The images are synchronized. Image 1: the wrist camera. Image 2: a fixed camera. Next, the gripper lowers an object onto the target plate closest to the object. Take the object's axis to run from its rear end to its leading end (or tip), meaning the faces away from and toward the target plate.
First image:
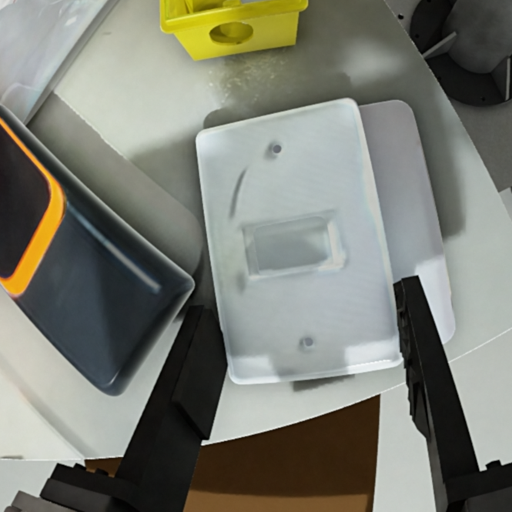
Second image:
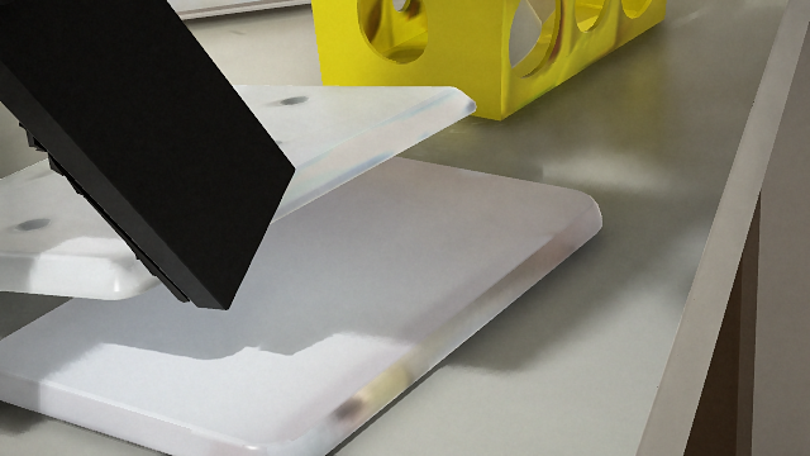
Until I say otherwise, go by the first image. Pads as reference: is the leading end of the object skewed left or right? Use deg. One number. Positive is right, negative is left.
0
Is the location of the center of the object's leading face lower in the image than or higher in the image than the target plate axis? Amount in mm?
lower, 3.8 mm
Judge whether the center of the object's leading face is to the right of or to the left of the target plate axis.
left
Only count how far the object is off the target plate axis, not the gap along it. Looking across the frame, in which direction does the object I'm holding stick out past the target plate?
To the left.
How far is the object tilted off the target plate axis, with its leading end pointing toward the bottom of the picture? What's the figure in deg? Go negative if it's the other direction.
0
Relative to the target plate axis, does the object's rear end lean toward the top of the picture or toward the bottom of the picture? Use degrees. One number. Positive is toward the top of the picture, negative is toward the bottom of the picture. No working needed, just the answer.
0
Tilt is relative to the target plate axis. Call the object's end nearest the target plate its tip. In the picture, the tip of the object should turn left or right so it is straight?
left
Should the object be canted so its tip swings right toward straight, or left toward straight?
Left
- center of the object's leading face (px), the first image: (294, 244)
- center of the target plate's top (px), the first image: (366, 234)
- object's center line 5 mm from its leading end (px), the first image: (292, 245)
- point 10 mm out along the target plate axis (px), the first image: (369, 233)
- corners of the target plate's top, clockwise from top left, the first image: (267, 121), (409, 96), (458, 341), (309, 375)
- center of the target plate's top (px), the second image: (311, 269)
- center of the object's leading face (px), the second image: (181, 188)
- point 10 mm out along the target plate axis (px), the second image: (307, 219)
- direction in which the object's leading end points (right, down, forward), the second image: [0.16, 0.94, 0.31]
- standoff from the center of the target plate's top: 10.3 mm
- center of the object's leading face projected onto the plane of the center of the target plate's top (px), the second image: (186, 237)
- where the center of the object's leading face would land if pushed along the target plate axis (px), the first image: (295, 244)
